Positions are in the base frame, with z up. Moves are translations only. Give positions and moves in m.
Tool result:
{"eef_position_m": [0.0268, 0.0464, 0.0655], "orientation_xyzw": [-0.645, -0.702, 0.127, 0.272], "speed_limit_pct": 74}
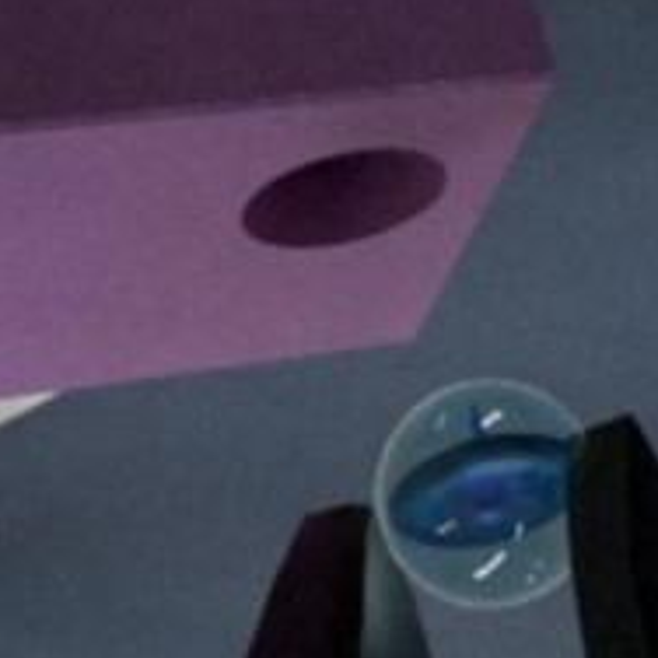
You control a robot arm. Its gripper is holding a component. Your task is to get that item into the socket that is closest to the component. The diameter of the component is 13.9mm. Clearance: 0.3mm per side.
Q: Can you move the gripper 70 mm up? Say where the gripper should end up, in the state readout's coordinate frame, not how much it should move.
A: [0.0268, 0.0464, 0.1355]
